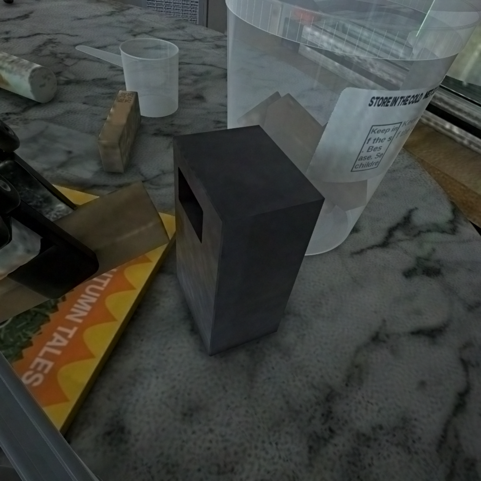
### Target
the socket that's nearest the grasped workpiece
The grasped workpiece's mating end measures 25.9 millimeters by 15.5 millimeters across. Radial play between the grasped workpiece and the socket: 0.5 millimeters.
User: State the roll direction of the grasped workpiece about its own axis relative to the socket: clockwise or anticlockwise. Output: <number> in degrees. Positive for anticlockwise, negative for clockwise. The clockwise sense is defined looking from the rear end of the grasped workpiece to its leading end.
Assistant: -4
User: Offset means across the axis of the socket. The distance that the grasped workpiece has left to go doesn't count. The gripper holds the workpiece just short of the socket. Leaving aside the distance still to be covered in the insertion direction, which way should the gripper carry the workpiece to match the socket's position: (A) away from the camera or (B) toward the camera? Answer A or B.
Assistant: B
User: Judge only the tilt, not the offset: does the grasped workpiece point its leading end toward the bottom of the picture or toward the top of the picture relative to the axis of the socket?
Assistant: up
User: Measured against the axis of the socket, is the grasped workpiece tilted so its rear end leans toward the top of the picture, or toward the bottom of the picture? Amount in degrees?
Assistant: down, 12 degrees
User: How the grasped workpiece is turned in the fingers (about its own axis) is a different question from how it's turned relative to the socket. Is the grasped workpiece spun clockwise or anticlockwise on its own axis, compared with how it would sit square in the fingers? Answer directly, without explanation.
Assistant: clockwise
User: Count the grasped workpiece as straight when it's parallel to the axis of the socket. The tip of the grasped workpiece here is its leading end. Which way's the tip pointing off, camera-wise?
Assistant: Toward the camera.
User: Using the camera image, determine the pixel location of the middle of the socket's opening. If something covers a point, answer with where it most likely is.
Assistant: [189, 204]
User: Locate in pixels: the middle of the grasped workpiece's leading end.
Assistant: [155, 210]
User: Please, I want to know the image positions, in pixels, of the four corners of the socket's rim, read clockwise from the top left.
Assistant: [178, 165], [203, 211], [201, 244], [178, 199]
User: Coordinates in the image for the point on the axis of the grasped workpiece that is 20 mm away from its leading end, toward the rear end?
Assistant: [109, 230]
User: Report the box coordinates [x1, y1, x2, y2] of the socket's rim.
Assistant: [178, 165, 203, 244]
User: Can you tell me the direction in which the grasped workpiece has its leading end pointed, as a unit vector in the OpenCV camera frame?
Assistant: [0.88, -0.42, 0.22]
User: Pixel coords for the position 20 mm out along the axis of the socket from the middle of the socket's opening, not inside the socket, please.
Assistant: [135, 215]
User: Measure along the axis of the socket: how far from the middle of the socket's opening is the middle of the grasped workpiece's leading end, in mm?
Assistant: 9.3 mm
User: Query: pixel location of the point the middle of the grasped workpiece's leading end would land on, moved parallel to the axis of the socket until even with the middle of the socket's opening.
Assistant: [177, 205]
